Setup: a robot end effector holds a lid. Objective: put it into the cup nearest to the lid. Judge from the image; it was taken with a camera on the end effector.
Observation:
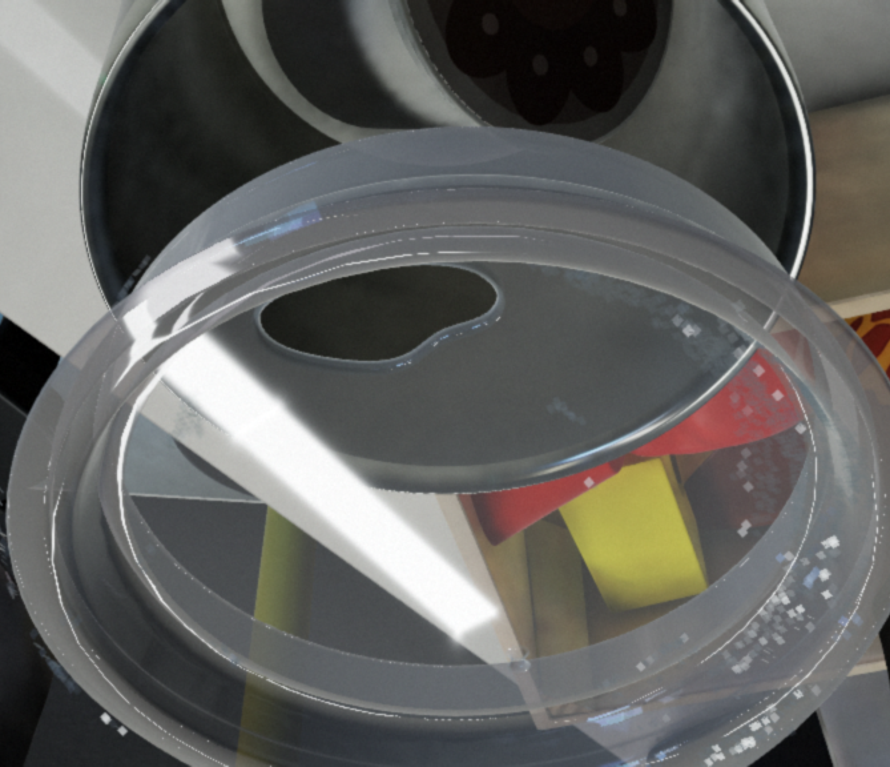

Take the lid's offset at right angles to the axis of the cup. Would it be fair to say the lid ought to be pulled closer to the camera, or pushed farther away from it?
pulled

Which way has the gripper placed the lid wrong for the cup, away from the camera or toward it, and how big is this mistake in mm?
Away from the camera, 9.1 mm.

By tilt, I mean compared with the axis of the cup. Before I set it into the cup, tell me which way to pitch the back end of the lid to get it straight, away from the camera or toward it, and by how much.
Away from the camera by 3.6°

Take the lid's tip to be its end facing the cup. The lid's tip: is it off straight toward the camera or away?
Away, by 3.6°.

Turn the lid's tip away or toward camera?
toward
